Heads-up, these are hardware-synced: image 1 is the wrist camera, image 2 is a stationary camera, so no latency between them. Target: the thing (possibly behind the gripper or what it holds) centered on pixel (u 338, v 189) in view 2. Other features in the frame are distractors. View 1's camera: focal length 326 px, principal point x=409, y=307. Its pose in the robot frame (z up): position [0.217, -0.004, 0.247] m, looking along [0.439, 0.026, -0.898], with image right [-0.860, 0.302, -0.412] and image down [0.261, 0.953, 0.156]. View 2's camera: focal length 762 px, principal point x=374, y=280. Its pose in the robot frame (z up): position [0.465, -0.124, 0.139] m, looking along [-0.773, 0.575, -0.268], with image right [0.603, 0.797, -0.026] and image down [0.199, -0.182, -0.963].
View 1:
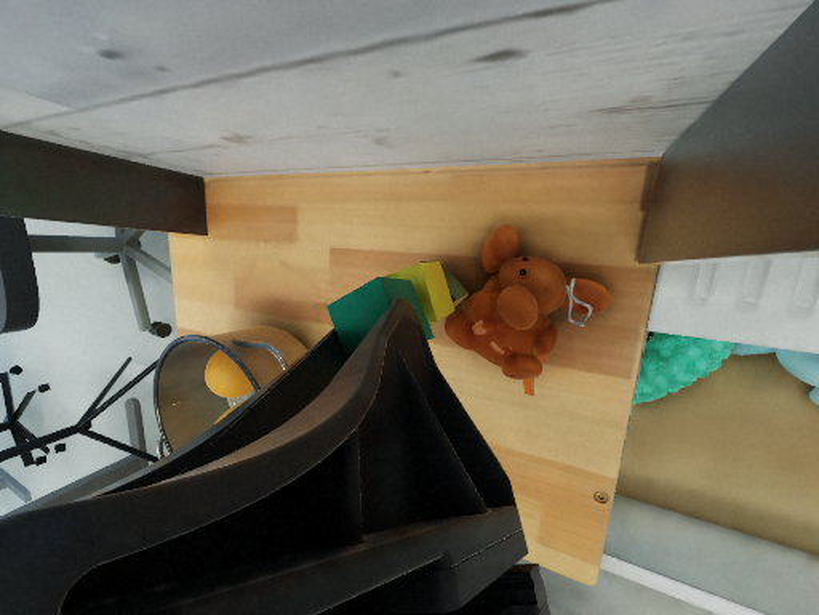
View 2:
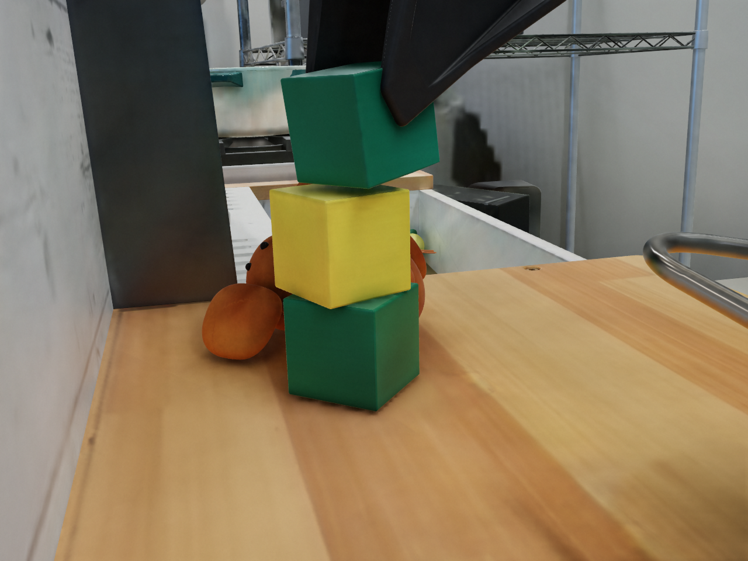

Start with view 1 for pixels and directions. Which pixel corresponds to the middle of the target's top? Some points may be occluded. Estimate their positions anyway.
x=401, y=300
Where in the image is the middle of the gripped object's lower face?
x=398, y=320
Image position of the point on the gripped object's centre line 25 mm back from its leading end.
x=368, y=324
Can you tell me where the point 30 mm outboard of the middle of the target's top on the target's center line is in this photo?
x=369, y=310
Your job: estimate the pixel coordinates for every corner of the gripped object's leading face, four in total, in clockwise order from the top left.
x=364, y=304, x=411, y=279, x=435, y=338, x=385, y=359
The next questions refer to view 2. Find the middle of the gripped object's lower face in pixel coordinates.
x=368, y=173
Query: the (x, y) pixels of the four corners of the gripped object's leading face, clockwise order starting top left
x=296, y=183, x=368, y=159, x=441, y=163, x=368, y=189
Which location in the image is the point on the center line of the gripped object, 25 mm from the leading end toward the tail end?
x=356, y=83
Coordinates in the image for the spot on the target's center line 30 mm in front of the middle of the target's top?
x=334, y=78
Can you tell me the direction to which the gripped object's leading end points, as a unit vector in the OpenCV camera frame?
[0.13, 0.93, 0.34]
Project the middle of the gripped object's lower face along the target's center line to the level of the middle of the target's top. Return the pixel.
x=369, y=187
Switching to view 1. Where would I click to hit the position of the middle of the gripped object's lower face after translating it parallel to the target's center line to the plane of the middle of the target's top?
x=401, y=318
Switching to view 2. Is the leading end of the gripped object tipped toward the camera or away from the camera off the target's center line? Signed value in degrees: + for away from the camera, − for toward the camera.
4
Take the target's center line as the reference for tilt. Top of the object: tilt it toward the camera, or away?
Away
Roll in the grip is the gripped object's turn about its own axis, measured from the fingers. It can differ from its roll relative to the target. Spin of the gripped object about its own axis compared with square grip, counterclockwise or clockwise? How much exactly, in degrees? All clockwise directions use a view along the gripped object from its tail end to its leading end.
counterclockwise, 3°
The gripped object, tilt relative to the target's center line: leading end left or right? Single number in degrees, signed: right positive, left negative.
6
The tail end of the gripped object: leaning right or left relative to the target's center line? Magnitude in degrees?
left, 6°
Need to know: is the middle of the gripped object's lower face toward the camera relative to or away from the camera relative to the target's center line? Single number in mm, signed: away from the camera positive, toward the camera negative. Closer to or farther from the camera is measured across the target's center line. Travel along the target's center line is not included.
2.3
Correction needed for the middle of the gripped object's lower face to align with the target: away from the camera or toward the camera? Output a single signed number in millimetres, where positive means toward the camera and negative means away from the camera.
2.3
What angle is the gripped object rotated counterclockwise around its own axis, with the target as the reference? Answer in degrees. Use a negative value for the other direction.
9
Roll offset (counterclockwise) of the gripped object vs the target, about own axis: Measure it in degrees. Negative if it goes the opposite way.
9
